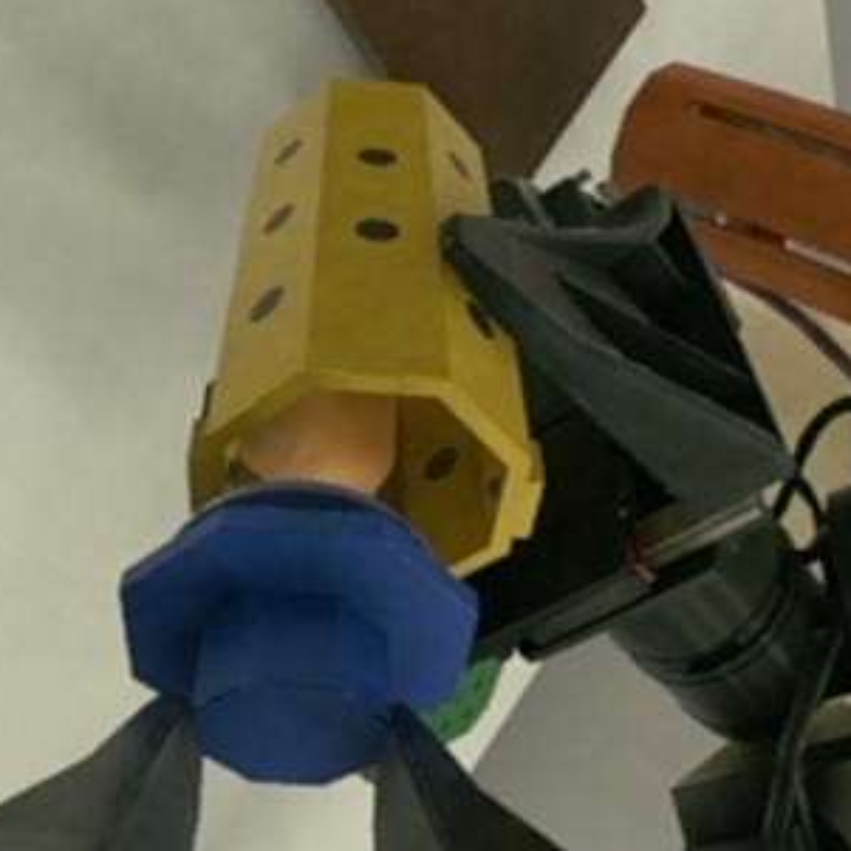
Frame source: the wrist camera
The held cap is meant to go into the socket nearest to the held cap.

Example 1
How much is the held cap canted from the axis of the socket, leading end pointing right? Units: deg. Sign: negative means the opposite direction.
0
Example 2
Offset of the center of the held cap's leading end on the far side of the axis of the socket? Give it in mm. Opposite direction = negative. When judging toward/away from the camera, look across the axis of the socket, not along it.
+4.9
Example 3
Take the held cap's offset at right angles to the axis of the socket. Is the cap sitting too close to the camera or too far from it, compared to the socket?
Too far
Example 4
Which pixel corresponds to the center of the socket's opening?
(362, 498)
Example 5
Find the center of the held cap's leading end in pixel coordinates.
(300, 565)
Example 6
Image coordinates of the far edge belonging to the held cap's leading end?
(299, 642)
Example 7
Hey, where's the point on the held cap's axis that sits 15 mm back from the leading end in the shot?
(295, 650)
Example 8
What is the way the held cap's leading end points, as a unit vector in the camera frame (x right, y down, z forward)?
[0.04, -0.73, 0.68]
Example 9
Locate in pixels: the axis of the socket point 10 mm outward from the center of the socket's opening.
(362, 549)
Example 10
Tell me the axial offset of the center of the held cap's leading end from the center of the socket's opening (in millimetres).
9.1
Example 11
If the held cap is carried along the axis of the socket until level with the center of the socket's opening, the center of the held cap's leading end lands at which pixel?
(304, 519)
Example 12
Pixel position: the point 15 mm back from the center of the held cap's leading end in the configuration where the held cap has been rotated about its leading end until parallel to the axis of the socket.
(294, 650)
